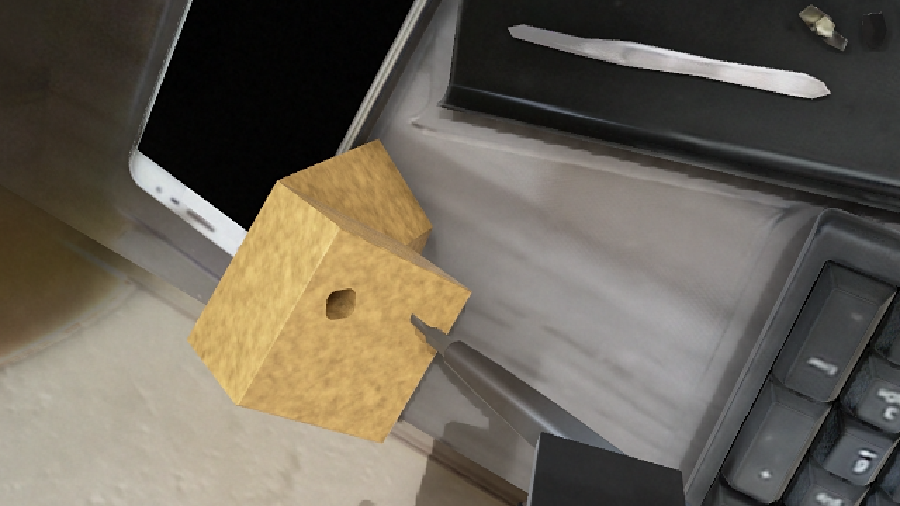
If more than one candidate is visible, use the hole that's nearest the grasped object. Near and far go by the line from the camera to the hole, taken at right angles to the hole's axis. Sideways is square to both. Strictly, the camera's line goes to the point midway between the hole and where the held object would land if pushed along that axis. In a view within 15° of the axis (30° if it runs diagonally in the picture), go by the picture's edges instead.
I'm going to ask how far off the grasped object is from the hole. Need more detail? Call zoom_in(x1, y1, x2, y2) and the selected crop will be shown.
zoom_in(290, 170, 530, 410)
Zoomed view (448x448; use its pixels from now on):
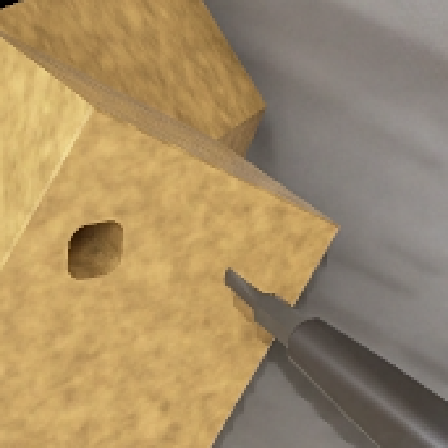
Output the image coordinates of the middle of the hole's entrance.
[95, 250]
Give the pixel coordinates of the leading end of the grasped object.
[225, 275]
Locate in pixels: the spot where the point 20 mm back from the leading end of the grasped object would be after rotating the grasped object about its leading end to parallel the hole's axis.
[317, 349]
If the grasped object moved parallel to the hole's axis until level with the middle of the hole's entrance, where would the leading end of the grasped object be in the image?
[117, 187]
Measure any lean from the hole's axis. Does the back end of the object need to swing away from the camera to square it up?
No
